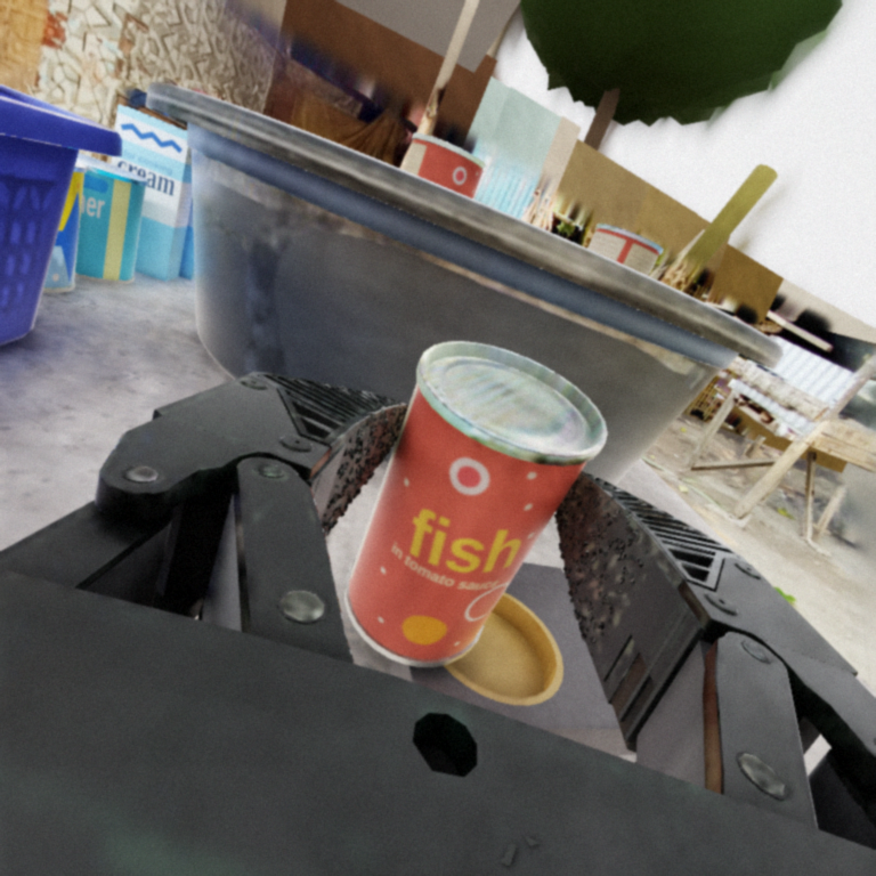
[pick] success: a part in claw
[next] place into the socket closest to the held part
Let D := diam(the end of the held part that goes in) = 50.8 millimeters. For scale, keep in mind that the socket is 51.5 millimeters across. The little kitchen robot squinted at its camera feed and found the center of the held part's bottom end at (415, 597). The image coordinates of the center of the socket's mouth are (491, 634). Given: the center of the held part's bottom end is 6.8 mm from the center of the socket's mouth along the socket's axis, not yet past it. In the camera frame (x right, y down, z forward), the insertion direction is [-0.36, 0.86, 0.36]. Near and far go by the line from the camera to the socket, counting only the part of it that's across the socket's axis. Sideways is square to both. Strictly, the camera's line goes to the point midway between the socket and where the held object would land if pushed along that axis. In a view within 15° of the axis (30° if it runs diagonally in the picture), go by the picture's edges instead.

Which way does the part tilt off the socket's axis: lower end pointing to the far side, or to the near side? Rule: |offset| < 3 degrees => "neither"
far side
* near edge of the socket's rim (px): (473, 683)
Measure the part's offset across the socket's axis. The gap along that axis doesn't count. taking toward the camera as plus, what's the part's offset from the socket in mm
+12.6 mm
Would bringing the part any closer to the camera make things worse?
Yes
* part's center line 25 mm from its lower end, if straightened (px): (441, 542)
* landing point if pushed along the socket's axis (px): (409, 612)
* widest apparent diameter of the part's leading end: 146 px
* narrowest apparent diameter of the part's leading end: 117 px
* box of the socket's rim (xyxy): [426, 583, 556, 697]
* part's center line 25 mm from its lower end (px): (437, 551)
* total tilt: 12 degrees
